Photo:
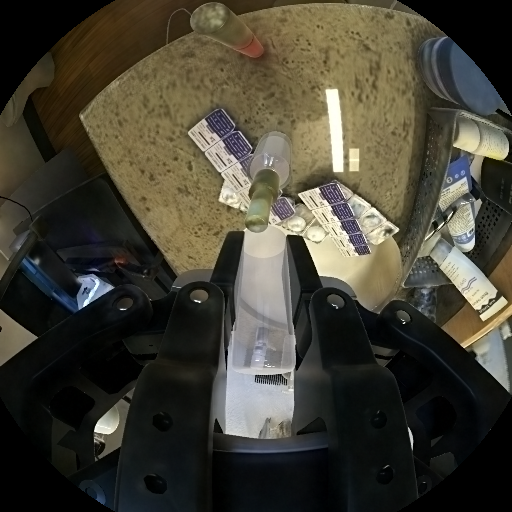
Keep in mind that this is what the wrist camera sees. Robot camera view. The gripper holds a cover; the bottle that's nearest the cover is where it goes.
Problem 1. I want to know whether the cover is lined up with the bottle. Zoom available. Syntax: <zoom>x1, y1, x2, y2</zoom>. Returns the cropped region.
<zoom>180, 200, 330, 350</zoom>
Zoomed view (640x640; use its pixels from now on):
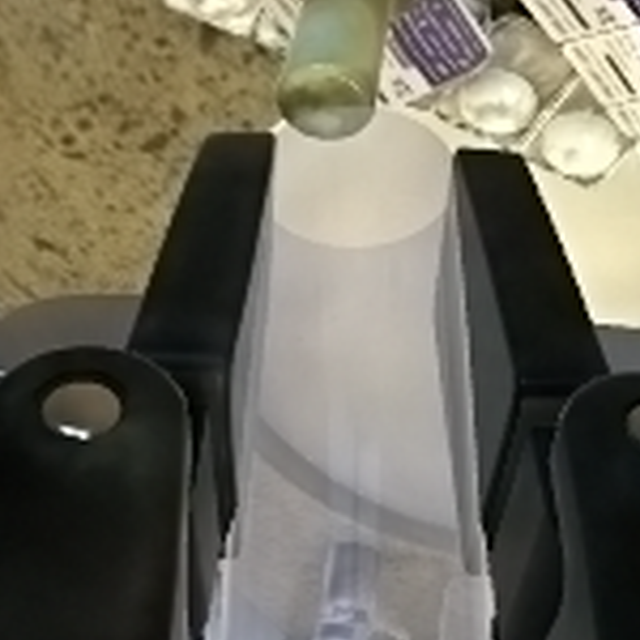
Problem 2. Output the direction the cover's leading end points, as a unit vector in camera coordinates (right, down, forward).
[0.02, -0.76, 0.65]
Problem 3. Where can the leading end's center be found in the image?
x=354, y=182
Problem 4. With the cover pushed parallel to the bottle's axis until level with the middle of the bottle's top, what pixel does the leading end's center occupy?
x=371, y=97
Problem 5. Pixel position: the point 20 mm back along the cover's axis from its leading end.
x=355, y=341
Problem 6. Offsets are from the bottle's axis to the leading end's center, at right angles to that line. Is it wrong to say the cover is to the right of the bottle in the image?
No
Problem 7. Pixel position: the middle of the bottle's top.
x=323, y=107
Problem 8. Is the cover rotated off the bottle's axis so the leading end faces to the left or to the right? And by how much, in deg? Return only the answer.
left, 8°
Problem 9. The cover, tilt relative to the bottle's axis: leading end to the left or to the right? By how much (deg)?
left, 8°
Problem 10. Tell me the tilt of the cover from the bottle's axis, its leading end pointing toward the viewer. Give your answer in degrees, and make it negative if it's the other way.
-1
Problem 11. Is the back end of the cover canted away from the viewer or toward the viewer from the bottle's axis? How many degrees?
toward, 1°
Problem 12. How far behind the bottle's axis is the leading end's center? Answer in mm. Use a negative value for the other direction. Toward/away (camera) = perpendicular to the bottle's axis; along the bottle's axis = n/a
-3.2
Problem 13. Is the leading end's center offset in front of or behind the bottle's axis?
in front
